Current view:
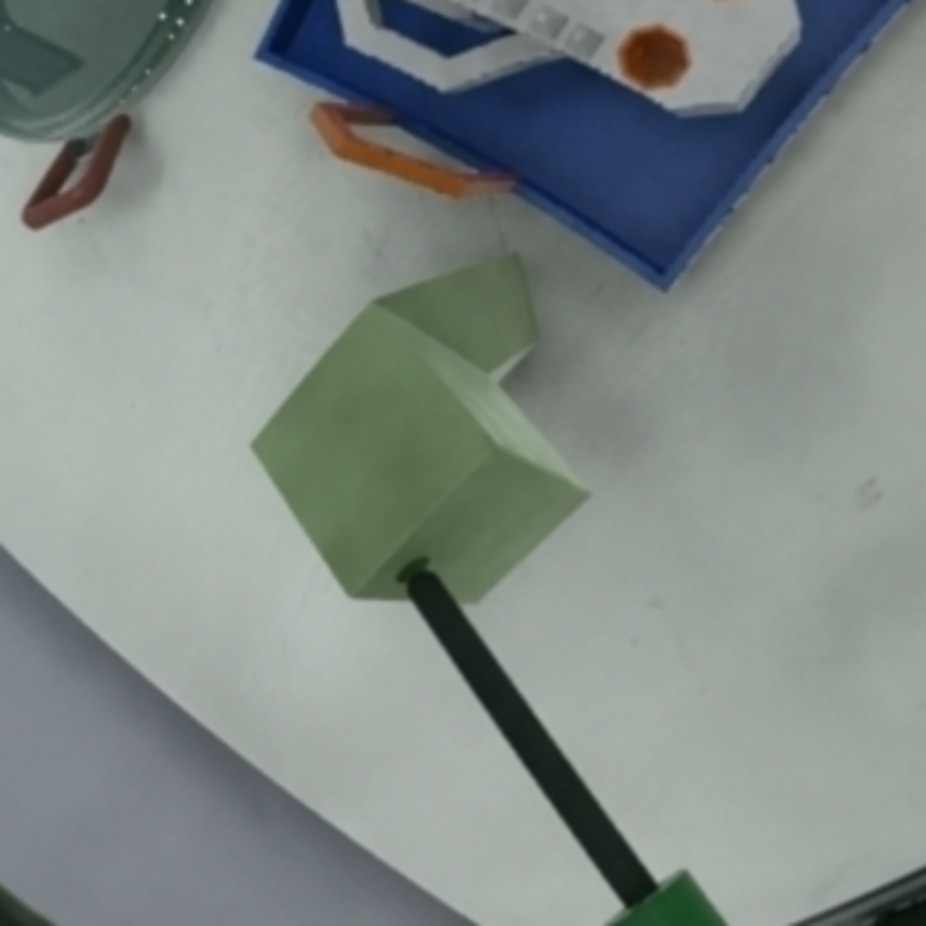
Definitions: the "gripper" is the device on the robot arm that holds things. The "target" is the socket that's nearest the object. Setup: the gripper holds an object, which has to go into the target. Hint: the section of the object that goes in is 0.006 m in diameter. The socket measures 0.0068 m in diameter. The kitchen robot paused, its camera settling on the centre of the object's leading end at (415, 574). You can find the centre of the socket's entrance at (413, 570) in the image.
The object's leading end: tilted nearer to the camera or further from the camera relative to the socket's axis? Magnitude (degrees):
3° further

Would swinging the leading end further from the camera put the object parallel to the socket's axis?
No

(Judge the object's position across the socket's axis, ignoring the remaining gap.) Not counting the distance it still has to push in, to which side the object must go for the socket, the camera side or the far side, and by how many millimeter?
To the far side, 3 mm.

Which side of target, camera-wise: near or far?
Near.

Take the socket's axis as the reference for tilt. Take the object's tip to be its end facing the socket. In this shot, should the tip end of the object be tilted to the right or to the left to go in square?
It should be tilted to the left.
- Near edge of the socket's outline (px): (408, 563)
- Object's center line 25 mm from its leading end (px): (499, 696)
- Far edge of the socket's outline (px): (417, 576)
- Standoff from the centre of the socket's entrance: 2 mm
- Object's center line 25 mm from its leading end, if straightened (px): (504, 695)
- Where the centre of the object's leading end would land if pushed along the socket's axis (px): (408, 565)
